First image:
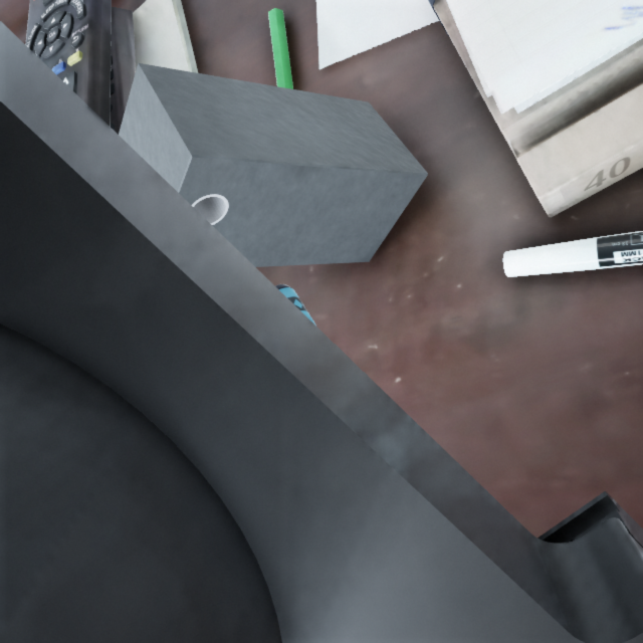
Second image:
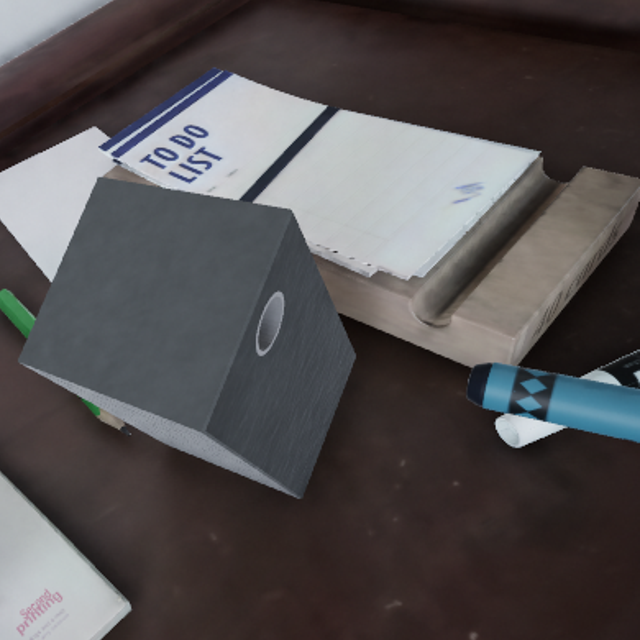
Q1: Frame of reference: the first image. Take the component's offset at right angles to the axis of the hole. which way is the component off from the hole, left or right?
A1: right
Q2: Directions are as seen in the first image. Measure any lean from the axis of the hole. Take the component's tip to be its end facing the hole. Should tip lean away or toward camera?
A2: toward
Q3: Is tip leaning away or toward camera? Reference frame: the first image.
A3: away
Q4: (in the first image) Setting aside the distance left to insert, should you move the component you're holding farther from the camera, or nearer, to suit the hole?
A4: Nearer
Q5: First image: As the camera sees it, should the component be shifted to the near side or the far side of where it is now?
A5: the near side
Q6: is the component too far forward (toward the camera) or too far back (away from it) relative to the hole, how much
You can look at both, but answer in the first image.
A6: too far back, 3.6 mm
